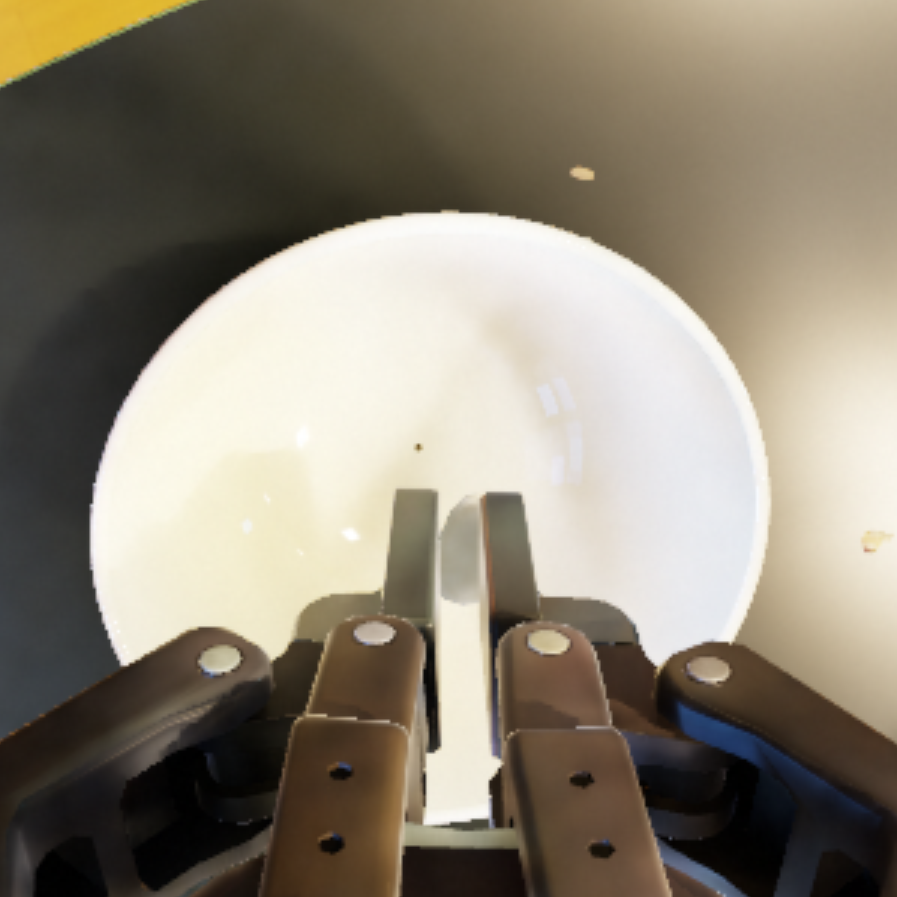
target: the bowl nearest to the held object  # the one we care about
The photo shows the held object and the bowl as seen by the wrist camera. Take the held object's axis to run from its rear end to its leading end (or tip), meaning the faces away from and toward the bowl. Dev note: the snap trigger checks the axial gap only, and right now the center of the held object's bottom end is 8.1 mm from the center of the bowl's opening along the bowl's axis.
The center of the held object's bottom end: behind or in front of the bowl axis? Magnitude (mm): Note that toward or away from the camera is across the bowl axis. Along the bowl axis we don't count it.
in front, 6.3 mm
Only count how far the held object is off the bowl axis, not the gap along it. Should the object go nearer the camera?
No
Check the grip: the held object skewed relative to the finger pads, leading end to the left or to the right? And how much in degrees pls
Hard to tell from this view: probably between 35.0° left and 6.0° right. A closer look or another angle would help.
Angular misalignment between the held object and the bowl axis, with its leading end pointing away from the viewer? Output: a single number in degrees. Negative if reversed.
-3.5
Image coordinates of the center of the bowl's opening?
(441, 562)
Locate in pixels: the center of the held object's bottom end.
(469, 545)
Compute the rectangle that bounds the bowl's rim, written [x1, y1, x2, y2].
[106, 235, 757, 816]
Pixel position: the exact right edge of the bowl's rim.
(754, 470)
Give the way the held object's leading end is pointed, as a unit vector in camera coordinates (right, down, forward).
[-0.13, -0.54, 0.83]
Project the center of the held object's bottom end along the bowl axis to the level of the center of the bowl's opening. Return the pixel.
(462, 521)
